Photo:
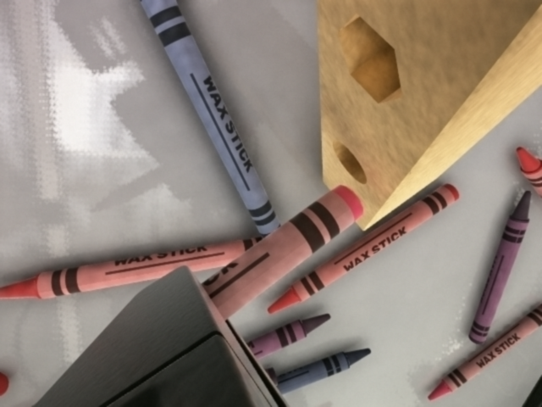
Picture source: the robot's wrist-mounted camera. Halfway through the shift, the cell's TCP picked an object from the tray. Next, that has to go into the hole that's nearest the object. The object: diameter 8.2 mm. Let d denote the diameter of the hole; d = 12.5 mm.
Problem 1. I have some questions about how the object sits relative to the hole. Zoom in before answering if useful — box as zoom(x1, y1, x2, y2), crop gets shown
zoom(200, 40, 510, 350)
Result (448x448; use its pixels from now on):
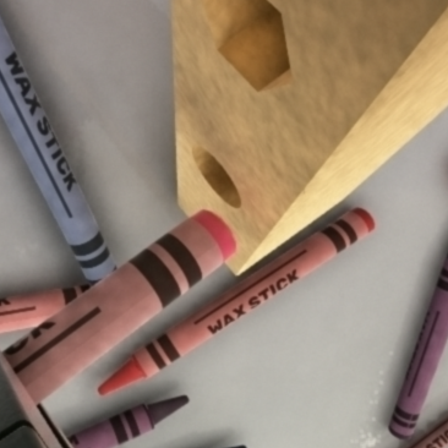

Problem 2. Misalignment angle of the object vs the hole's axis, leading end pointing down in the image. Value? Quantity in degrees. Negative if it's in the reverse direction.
0

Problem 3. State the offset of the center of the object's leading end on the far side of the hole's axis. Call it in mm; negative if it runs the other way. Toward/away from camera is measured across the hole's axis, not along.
-6.7

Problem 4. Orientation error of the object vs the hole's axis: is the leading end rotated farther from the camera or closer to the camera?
Farther

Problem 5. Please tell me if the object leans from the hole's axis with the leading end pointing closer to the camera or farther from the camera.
Farther

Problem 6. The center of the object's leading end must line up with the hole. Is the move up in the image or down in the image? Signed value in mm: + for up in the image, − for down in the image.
6.9

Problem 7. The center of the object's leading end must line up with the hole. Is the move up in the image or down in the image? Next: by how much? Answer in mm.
Up, 6.9 mm

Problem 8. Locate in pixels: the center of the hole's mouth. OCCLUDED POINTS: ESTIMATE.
(215, 177)

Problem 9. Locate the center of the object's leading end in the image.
(218, 230)

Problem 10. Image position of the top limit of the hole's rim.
(192, 146)

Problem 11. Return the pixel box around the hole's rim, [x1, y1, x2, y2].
[191, 144, 241, 208]

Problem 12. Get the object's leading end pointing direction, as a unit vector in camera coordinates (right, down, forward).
[0.81, -0.56, 0.18]

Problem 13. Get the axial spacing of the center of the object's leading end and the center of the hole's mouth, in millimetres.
6.2 mm

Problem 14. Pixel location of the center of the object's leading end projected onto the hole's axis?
(184, 199)

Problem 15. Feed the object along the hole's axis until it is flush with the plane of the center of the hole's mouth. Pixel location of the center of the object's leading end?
(253, 205)
